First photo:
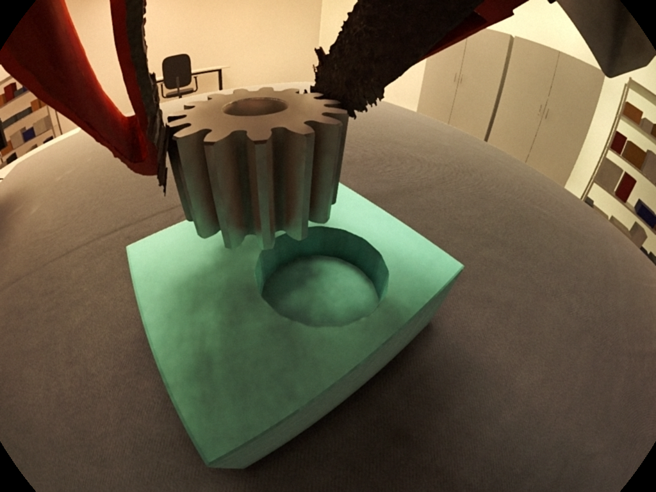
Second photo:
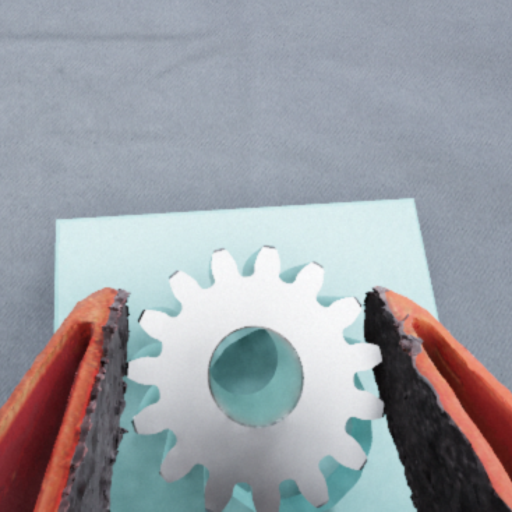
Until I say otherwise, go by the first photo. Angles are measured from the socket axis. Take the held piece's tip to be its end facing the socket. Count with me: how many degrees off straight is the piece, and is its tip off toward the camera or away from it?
4 degrees, away from the camera.
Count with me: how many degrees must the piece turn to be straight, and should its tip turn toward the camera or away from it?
4 degrees, toward the camera.
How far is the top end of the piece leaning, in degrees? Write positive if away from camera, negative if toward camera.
-4°
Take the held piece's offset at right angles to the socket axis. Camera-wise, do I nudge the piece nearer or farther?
nearer
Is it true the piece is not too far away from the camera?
No
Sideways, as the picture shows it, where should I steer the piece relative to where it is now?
Further right
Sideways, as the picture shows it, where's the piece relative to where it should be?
Too far left
